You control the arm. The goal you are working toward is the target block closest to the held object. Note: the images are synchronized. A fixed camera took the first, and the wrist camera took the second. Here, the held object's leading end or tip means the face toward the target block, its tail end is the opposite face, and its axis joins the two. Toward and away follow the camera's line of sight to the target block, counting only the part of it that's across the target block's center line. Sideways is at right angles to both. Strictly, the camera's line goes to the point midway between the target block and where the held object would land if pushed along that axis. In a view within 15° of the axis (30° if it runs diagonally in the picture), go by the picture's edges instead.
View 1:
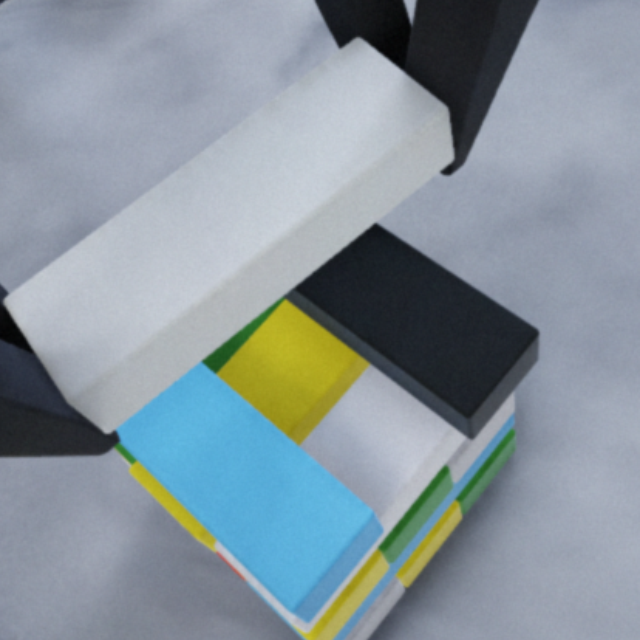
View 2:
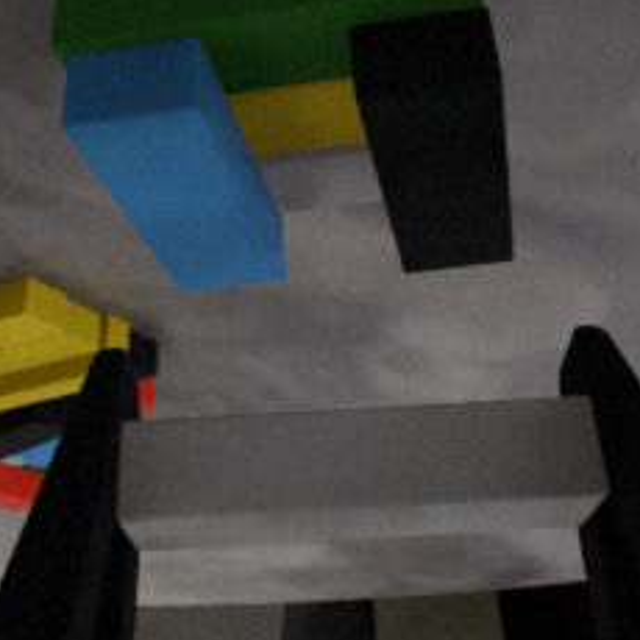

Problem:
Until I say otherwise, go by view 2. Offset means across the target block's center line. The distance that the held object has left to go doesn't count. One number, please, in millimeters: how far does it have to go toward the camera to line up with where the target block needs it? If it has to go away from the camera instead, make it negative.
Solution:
+4.4 mm

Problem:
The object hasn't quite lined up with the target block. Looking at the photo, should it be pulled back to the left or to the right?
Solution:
It should be pulled back to the left.

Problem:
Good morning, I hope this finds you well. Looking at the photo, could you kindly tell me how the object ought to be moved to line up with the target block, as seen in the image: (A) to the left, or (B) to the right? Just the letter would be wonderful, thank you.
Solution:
A
